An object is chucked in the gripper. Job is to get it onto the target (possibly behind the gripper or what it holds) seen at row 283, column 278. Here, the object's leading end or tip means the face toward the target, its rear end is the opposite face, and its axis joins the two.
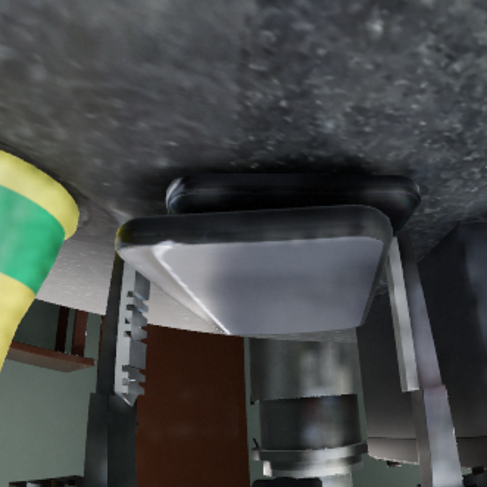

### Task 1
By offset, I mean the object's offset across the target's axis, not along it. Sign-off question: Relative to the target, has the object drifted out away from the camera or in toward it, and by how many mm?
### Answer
In toward the camera, 12.6 mm
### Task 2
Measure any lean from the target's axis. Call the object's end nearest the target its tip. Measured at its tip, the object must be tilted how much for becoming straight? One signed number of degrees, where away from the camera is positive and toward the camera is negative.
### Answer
+2°
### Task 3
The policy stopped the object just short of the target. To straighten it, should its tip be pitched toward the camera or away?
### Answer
Its tip should be pitched away from the camera.
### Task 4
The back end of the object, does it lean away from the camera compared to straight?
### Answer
Yes
